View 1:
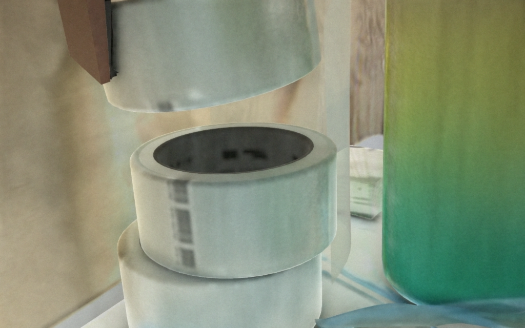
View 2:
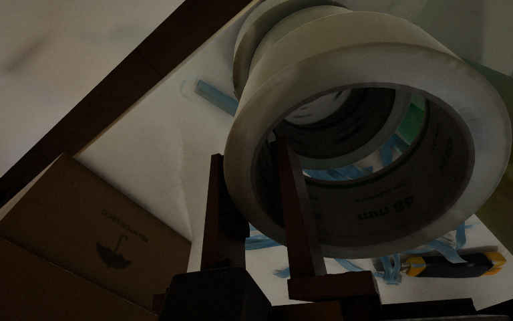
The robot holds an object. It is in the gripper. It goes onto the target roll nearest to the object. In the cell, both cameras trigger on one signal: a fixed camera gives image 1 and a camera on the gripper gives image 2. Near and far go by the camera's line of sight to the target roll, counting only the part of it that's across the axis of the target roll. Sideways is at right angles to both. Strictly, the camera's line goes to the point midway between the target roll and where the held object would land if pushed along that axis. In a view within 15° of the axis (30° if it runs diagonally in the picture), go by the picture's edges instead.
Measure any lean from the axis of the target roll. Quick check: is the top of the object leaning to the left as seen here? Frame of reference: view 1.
Yes.

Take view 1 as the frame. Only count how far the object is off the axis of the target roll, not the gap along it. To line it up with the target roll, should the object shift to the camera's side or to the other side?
the camera's side

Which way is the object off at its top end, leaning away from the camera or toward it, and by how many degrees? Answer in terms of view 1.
Toward the camera, 4.8°

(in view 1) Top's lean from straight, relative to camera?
4.8° toward the camera.

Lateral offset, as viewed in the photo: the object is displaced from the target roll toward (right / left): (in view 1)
Left

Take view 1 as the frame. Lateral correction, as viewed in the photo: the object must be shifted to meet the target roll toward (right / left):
Right

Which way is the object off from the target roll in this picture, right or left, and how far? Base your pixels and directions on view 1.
Left, 6.9 mm
